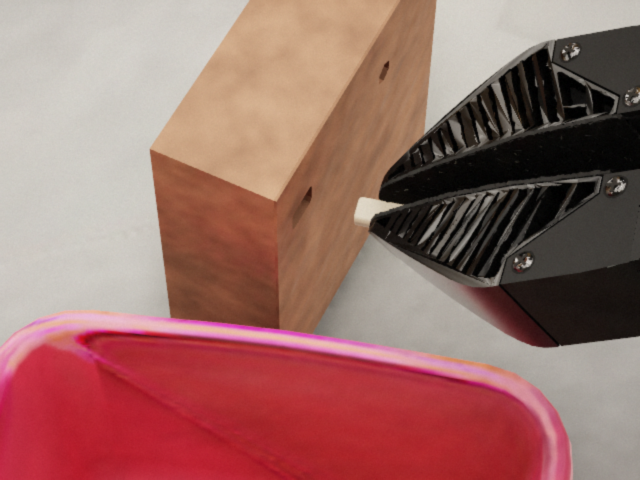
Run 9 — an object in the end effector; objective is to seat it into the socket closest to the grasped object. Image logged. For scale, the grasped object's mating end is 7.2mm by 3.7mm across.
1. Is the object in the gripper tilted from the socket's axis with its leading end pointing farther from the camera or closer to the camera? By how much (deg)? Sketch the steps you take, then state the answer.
Leading end at (356, 210)
10 mm back along its center line: (397, 218)
If it were straight, that would be at (394, 226)
The difference has a component of 0.7 px farther from the camera
At about 0.85 px/mm, that's 0.7 / 0.85 = 0.8 mm
Its tail end leans asin(0.8 / 10) = 5° that way, so its leading end points closer to the camera
=> 5 degrees closer

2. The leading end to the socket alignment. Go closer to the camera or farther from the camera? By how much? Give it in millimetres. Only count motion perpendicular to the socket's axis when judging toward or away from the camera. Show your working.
Leading end at (356, 210), socket at (302, 208)
Gap along the axis ≈ 10.6 mm
Pushed straight in, it lands at (316, 194)
Its miss has a component of 7.8 px farther from the camera
Scale that way ≈ 1.05 px/mm
Offset = 7.8 / 1.05 = 7.4 mm
=> 7.4 mm closer

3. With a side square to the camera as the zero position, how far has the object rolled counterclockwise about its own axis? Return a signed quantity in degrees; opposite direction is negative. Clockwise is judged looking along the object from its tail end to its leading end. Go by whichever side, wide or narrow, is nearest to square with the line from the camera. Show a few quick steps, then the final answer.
Across its leading end, its midline runs from (353, 221) to (359, 199)
Square to the camera, that would run from (353, 224) to (358, 197)
So it's rolled about 32° clockwise
=> -32

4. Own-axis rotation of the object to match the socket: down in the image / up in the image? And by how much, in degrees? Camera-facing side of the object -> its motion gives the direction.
1 degree up

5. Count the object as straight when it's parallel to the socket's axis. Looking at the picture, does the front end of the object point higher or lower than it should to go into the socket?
lower

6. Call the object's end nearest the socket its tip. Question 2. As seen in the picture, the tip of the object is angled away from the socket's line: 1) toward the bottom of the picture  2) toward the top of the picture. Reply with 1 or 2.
1
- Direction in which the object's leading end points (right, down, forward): [-0.97, -0.19, 0.15]
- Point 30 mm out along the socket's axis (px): (418, 256)
